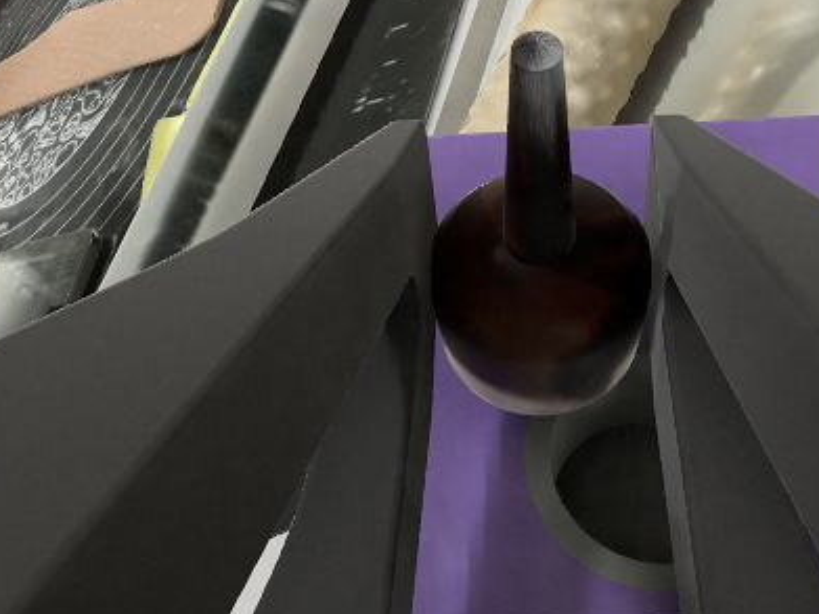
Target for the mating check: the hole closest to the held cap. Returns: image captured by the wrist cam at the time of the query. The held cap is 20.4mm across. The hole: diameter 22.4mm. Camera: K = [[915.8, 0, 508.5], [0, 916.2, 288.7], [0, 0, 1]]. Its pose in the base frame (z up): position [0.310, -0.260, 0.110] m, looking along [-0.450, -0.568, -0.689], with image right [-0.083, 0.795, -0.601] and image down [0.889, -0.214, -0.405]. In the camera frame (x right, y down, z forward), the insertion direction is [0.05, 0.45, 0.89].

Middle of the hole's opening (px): [657, 453]
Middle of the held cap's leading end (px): [540, 326]
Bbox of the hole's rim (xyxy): [549, 353, 768, 564]
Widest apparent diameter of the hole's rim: 222 px
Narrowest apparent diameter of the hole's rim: 206 px
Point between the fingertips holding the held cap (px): [539, 177]
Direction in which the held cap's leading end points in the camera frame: [0.04, 0.45, 0.89]
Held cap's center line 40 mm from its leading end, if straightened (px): [527, 68]
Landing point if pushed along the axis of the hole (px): [541, 350]
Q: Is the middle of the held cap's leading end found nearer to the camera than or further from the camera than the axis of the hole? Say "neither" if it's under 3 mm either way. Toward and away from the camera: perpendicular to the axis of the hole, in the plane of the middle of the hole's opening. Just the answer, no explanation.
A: Further
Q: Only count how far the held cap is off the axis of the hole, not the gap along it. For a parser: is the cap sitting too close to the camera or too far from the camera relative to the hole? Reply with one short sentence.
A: It is too far from the camera.
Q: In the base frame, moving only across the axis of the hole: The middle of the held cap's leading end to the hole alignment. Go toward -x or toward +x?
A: +x
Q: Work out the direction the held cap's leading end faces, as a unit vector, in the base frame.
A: [-0.01, -0.57, -0.82]
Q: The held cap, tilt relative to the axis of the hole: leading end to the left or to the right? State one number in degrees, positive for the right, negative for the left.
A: -1
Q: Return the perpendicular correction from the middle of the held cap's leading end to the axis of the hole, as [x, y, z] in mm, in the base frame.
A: [10.8, 10.6, -7.2]
